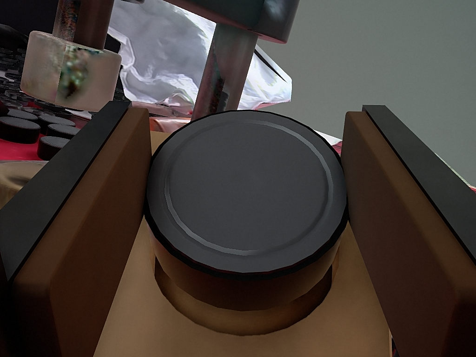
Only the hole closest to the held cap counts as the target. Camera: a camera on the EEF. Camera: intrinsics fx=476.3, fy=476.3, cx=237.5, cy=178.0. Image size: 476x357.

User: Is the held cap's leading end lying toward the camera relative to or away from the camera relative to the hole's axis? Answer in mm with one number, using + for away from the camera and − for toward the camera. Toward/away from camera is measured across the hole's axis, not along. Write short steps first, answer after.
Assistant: Leading end at (244, 226), hole at (244, 242)
Gap along the axis ≈ 8.7 mm
Pushed straight in, it lands at (243, 249)
Its miss has a component of 7.1 px toward the camera
Scale that way ≈ 4.29 px/mm
Offset = 7.1 / 4.29 = 1.7 mm
Answer: -1.7
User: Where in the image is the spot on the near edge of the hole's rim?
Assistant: (239, 336)
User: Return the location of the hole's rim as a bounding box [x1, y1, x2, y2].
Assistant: [149, 169, 339, 336]
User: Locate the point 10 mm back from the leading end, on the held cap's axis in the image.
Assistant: (246, 195)
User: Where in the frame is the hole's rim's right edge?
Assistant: (339, 247)
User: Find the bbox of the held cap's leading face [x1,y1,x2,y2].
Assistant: [153, 156, 336, 313]
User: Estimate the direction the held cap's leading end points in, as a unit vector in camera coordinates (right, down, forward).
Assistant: [-0.01, 0.60, 0.80]
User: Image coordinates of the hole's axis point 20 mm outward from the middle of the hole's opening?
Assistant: (247, 182)
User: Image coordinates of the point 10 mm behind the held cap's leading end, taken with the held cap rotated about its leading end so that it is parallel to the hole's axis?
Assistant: (246, 194)
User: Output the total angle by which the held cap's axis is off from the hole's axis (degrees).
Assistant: 1
